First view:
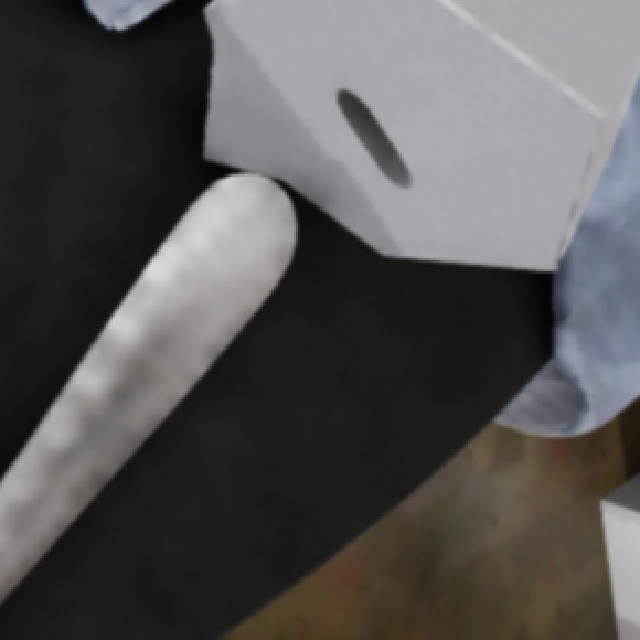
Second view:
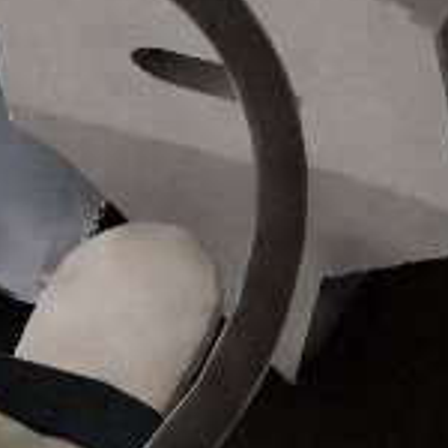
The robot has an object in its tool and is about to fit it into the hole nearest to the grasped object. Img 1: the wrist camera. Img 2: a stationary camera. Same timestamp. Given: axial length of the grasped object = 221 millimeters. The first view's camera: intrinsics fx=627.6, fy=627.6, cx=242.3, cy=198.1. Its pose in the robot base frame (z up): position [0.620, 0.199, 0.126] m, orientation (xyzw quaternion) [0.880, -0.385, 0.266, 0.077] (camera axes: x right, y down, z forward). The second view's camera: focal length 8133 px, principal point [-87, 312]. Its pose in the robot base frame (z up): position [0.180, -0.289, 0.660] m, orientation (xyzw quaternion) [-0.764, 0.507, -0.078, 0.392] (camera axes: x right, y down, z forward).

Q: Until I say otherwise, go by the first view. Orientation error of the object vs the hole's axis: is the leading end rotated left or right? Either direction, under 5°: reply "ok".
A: ok
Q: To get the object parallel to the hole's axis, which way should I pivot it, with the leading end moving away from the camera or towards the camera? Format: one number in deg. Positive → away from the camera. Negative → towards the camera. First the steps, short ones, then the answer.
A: If it were straight, the object would be seen about 63° from end-on
It's seen about 70° from end-on
Its back end leans 70 - 63 = 7° away from the camera, so its leading end points towards the camera
Answer: 7
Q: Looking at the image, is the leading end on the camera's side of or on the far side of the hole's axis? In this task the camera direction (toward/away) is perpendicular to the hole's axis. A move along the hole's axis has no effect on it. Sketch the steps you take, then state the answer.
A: The first view: leading end at [280, 189], hole at [375, 141]
The second view: leading end at [169, 228], hole at [216, 80]
Let g be the gap along the axis, d the offset away from the first view's camera, and s the offset to the right in the first view
s ≈ -8.0 mm
In the first view it looks 15.2 mm out along the axis: 0.82 g + 0.58 d + 0.03 s = 15.2
In the second view it looks 4.6 mm across the axis (right is positive): 0.89 d + 0.45 s = 4.6
Solving: g = 12.3 mm, d = 9.2 mm
Answer: Far side
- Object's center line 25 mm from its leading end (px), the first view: [188, 308]
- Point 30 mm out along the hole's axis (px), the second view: [91, 273]
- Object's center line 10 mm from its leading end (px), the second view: [134, 299]
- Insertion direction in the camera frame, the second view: [0.48, -0.71, 0.51]
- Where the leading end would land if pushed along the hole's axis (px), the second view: [220, 149]
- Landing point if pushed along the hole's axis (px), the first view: [318, 138]
